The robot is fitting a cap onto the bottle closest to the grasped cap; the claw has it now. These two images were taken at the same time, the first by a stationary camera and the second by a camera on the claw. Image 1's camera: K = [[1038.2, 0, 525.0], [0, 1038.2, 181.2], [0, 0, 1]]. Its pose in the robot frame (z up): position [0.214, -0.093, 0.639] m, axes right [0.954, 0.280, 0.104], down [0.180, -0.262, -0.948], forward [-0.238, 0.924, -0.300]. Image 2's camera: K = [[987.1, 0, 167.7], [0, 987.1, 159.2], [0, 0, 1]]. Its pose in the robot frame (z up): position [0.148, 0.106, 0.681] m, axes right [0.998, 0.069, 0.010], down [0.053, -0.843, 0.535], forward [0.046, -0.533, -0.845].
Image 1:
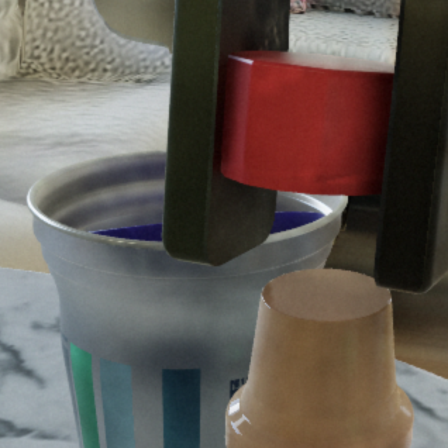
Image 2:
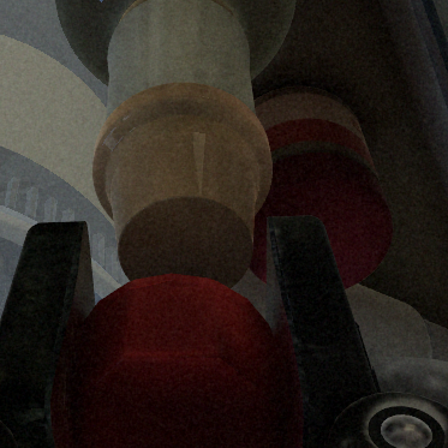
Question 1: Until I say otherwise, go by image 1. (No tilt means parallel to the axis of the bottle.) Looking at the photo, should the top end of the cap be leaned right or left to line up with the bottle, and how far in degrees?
Left, 2°
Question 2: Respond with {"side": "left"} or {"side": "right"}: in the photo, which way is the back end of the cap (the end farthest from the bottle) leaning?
{"side": "right"}
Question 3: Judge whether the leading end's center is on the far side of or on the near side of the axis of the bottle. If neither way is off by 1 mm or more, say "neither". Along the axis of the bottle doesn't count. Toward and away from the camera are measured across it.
Near side
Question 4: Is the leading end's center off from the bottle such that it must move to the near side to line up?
No
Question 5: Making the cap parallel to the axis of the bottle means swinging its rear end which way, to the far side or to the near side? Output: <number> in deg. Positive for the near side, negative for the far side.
8
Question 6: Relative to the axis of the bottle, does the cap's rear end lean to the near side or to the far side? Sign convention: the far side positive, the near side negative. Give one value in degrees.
8
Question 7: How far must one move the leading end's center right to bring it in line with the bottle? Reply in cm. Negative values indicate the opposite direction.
0.24
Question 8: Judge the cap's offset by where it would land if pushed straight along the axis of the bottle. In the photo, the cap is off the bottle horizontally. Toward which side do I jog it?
The right side
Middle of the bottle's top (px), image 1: (327, 293)
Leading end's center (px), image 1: (314, 176)
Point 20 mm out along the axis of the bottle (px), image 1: (334, 154)
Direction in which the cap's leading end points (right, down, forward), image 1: [-0.12, 0.98, 0.17]
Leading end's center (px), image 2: (175, 361)
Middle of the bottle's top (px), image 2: (185, 252)
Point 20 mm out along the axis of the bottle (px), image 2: (189, 361)
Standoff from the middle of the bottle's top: 1.73 cm
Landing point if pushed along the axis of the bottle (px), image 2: (173, 268)
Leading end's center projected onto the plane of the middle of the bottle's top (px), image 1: (308, 298)
